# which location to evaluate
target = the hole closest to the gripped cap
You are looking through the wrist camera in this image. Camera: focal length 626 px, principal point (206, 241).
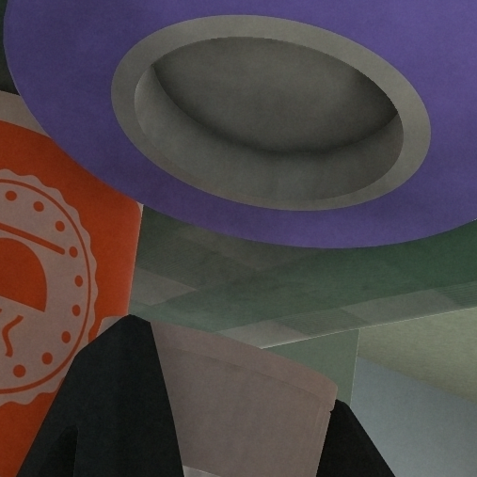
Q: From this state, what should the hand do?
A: Swing the gripped cap's tail end 3° right and 5° to the near side, pivoting on its leading end. Move the gripped cap 20.8 mm to the near side. Then guide it straight in.
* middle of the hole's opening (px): (264, 133)
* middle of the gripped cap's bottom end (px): (217, 357)
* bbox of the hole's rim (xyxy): [134, 37, 402, 200]
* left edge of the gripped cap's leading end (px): (102, 324)
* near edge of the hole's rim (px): (283, 40)
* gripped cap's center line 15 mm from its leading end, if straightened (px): (196, 455)
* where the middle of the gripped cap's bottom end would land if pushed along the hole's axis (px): (251, 199)
